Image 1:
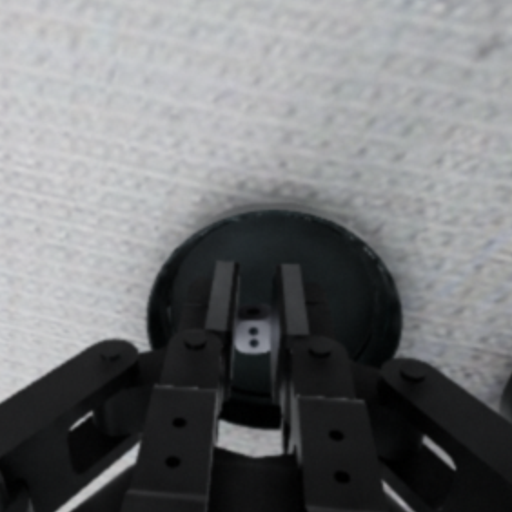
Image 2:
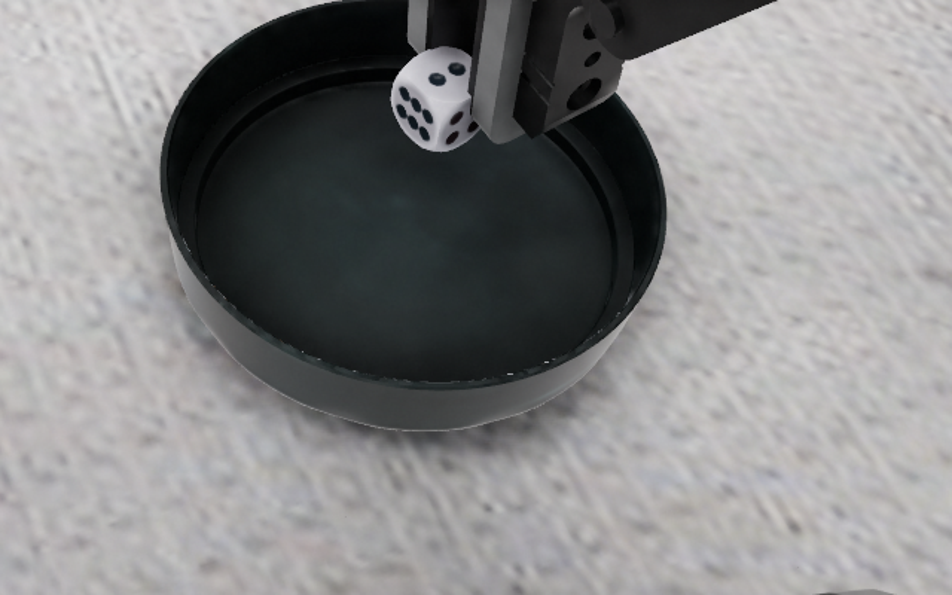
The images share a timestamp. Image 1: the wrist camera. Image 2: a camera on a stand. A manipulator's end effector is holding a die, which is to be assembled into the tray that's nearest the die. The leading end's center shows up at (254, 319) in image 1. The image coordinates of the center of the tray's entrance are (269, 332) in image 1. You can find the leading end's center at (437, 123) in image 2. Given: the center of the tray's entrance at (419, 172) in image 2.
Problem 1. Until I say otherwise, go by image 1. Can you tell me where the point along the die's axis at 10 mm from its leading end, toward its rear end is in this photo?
(254, 335)
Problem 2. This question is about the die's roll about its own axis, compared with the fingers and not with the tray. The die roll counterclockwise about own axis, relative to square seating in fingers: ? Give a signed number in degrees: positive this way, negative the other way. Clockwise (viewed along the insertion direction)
6
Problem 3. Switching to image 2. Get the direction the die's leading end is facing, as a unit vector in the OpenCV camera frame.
[-0.16, 0.57, 0.81]
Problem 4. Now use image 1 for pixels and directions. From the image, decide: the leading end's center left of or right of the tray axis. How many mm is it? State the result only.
left, 4.7 mm
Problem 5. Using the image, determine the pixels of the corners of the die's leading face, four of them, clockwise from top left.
(235, 303), (272, 302), (273, 334), (237, 335)
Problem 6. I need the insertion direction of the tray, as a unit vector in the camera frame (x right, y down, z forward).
[0.17, -0.48, 0.86]
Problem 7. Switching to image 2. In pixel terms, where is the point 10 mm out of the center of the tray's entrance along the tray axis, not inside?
(427, 130)
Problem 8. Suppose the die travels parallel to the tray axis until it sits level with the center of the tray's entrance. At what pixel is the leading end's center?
(434, 138)
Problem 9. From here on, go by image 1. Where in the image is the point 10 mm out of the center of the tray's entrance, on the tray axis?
(268, 347)
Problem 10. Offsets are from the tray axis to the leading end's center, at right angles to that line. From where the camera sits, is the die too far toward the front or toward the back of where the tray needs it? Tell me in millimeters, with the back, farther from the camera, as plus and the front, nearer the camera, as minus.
-6.4 mm
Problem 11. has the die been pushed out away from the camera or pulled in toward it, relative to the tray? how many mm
pulled in toward the camera, 6.4 mm
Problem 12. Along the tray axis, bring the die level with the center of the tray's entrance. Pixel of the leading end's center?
(254, 314)
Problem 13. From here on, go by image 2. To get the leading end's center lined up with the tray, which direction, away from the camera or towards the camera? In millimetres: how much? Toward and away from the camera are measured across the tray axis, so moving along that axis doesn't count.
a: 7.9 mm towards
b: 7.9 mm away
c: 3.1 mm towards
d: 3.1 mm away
a
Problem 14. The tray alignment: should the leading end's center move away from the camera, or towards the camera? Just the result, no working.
towards
